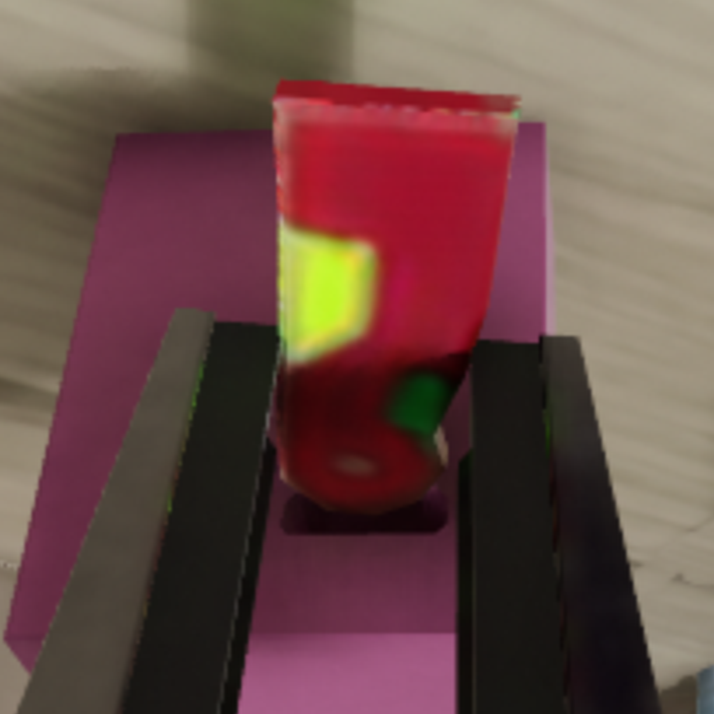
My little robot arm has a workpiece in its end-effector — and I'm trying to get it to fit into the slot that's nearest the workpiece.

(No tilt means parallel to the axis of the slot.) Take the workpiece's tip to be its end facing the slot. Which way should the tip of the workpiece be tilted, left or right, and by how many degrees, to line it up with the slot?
Right, 11 degrees
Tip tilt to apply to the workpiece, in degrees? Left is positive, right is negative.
-11°
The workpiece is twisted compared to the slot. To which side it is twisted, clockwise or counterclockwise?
Counterclockwise
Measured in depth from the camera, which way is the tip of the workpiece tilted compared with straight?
Toward the camera
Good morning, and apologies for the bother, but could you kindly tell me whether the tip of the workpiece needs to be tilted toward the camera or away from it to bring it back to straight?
Away
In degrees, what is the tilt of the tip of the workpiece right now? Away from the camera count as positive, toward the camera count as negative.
-2°
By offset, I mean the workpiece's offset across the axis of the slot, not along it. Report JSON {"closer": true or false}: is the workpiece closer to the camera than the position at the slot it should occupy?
{"closer": true}
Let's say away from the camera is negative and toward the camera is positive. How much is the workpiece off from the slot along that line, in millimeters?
+1.6 mm
